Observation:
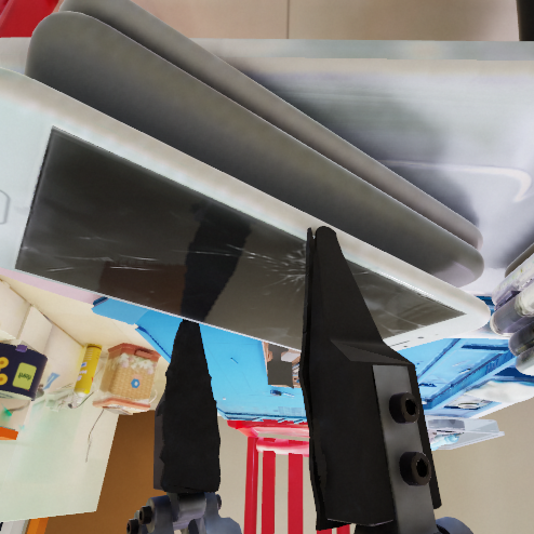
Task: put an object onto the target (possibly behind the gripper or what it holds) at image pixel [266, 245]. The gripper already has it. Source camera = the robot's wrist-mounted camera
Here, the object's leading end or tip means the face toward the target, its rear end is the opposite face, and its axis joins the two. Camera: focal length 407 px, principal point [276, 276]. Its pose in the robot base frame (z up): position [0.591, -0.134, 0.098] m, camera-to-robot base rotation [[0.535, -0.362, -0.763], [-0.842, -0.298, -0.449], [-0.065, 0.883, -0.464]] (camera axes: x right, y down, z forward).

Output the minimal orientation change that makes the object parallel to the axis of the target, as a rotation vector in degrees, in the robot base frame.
[0, 0, 0]

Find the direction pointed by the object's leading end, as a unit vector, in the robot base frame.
[0.00, 0.00, -1.00]

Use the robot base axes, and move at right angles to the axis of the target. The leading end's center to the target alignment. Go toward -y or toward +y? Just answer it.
-y

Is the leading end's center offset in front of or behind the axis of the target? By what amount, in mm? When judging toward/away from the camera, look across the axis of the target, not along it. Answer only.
in front, 4.1 mm

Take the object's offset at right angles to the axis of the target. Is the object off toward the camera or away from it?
toward

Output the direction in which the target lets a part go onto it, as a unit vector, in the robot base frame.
[0.00, 0.00, -1.00]

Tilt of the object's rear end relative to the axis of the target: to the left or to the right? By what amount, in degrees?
0°

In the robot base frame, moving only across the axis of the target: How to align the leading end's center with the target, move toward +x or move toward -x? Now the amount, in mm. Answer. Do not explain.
-x, 1.5 mm

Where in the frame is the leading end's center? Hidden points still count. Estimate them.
[249, 273]

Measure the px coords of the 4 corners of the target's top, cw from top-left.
[37, 22], [492, 278], [351, 328], [5, 207]

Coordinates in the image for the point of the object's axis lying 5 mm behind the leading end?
[248, 286]

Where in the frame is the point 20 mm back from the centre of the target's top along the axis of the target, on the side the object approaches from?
[261, 297]

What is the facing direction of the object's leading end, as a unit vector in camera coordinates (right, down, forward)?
[0.06, -0.89, 0.46]

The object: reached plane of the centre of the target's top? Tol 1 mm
no

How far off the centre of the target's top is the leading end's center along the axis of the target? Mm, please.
13.5 mm

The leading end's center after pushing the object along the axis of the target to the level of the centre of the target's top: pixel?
[253, 237]
